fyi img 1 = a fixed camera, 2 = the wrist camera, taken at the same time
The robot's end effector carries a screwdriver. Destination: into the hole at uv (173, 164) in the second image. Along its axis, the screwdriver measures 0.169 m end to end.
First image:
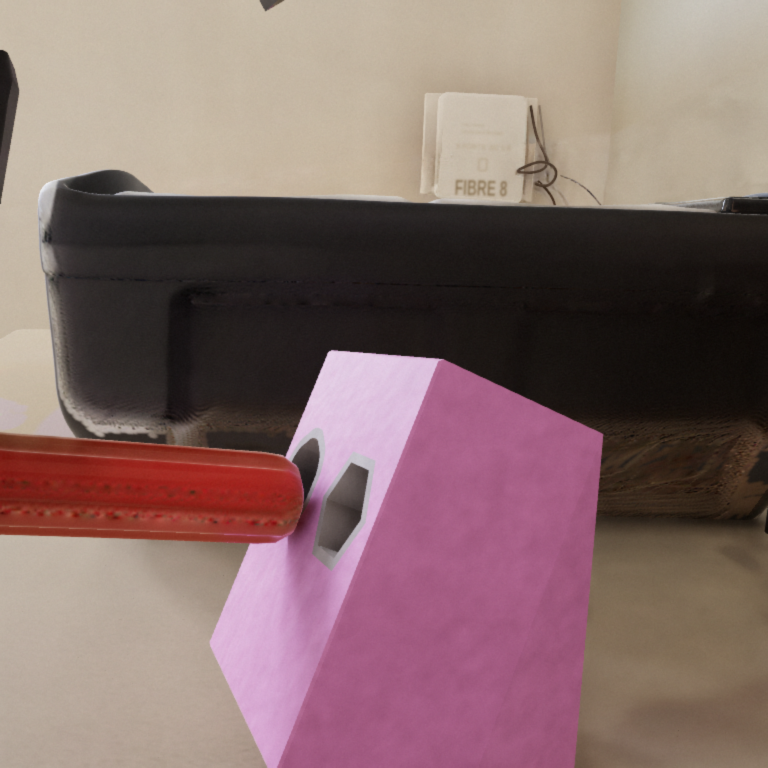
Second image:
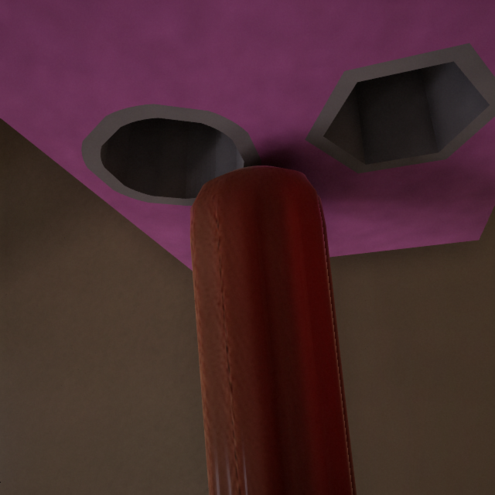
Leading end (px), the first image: (300, 500)
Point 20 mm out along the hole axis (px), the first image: (210, 447)
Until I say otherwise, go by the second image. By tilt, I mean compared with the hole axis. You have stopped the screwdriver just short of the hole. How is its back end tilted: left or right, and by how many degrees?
Right, 6°
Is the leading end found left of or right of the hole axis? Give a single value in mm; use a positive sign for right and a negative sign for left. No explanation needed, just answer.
11
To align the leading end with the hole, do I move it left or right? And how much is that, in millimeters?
Left, 11 mm
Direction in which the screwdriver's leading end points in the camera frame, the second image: [-0.09, -0.99, 0.12]
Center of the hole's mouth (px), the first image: (298, 480)
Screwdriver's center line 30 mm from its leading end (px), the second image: (274, 399)
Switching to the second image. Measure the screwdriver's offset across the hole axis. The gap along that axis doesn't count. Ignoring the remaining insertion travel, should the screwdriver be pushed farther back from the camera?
Yes.
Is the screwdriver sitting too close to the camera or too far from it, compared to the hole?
Too close
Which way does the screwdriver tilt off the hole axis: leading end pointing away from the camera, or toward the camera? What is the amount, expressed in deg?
Toward, 15°
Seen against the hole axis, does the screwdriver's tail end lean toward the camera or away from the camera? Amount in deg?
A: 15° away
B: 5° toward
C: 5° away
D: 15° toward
A
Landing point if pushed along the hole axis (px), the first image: (306, 502)
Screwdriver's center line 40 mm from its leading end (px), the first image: (89, 489)
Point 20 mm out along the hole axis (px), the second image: (164, 306)
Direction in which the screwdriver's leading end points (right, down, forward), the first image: [0.92, 0.10, 0.37]
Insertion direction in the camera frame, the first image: [0.85, 0.38, 0.36]
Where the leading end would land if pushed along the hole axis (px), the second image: (252, 162)
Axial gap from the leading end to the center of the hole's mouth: 1 mm
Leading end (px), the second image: (252, 171)
